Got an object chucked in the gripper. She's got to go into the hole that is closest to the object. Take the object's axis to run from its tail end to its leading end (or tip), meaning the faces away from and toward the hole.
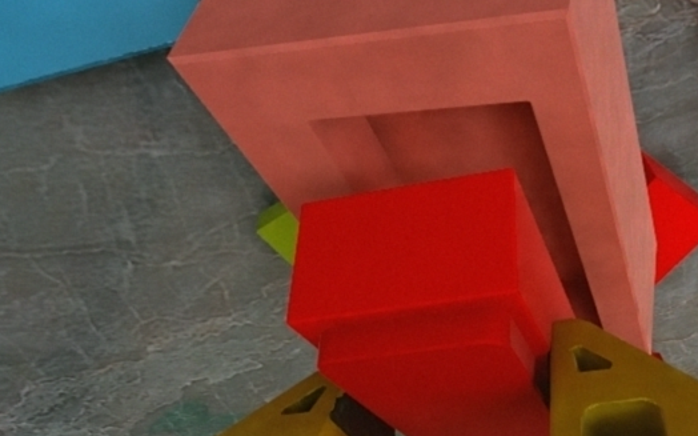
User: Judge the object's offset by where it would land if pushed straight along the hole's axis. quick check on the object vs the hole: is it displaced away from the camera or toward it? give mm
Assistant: toward the camera, 3.7 mm
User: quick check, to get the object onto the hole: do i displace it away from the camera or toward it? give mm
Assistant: away from the camera, 3.7 mm
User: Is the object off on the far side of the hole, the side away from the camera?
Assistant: No
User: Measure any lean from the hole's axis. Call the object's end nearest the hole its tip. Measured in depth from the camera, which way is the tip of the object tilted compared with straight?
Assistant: Toward the camera
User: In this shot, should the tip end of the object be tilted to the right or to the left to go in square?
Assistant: It should be tilted to the right.
